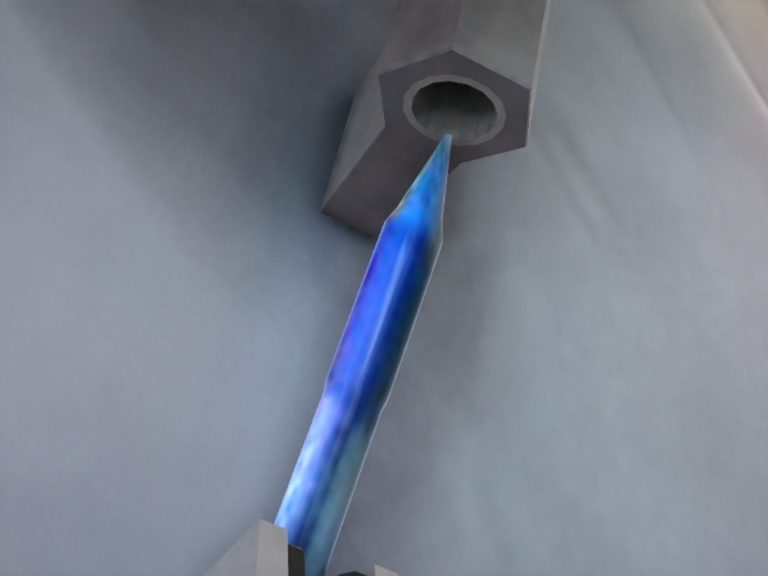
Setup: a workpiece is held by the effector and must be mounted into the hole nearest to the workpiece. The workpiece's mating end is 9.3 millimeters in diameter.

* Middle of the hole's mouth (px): (453, 111)
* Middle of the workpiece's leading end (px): (448, 135)
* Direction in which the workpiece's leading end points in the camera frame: [0.32, -0.89, 0.34]
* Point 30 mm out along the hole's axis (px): (418, 270)
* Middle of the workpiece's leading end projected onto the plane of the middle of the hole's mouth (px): (451, 122)
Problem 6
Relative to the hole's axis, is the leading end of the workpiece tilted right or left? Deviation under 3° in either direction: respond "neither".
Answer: Right
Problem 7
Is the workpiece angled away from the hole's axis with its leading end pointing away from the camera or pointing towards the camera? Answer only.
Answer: Towards
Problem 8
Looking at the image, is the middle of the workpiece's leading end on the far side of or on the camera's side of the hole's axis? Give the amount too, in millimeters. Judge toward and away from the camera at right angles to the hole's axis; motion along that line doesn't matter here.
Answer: 3 mm to the far side
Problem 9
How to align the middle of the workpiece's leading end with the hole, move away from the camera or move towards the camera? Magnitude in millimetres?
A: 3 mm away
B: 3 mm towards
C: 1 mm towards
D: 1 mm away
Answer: B
